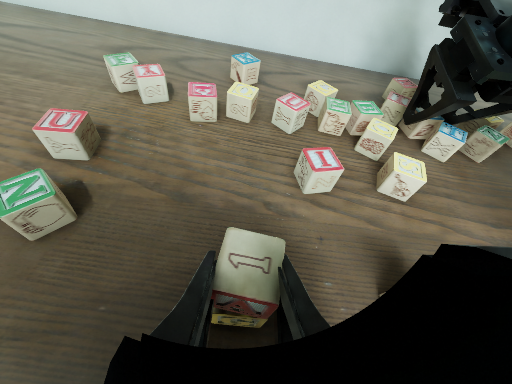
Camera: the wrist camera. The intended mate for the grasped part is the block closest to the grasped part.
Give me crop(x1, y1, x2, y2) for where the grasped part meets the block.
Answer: crop(200, 240, 310, 350)
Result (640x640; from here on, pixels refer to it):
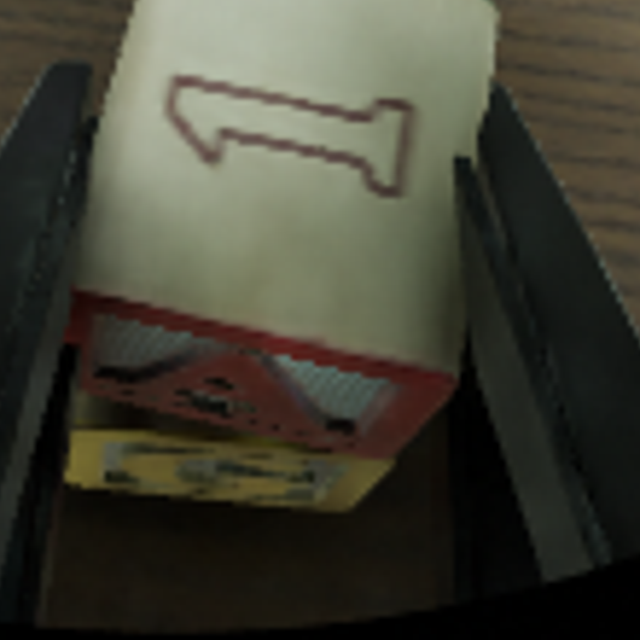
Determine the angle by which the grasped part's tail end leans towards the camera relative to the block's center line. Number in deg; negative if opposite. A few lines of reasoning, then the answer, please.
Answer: Lower end at (256, 250)
30 mm back along its center line: (298, 126)
If it were straight, that would be at (296, 130)
The difference has a component of 3.5 px away from the camera
At about 12.65 px/mm, that's 3.5 / 12.65 = 0.3 mm
Its tail end leans asin(0.3 / 30) = 1° that way, so its lower end points towards the camera
So: -1
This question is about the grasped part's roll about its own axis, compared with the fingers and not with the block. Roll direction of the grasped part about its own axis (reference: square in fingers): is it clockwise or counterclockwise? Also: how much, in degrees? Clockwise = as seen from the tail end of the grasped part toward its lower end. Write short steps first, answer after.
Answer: Across its lower end, its midline runs from (106, 215) to (406, 285)
Square in the fingers, that would run from (101, 241) to (408, 259)
So it's rolled about 10° clockwise
So: 10° clockwise
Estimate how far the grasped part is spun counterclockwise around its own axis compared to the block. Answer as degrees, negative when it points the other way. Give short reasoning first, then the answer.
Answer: Across its lower end, its midline runs from (106, 215) to (406, 285)
Matched to the block, that would run from (102, 233) to (408, 267)
So it's rolled about 7° clockwise
So: -7
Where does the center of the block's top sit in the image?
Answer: (249, 264)
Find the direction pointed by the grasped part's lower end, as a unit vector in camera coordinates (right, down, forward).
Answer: [-0.15, 0.62, 0.77]
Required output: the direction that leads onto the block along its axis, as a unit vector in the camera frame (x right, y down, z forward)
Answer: [-0.14, 0.62, 0.77]
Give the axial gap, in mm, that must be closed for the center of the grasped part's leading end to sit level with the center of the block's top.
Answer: 2.0 mm
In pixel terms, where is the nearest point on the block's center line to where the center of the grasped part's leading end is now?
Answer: (252, 257)
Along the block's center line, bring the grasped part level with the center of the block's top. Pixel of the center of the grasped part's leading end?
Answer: (254, 257)
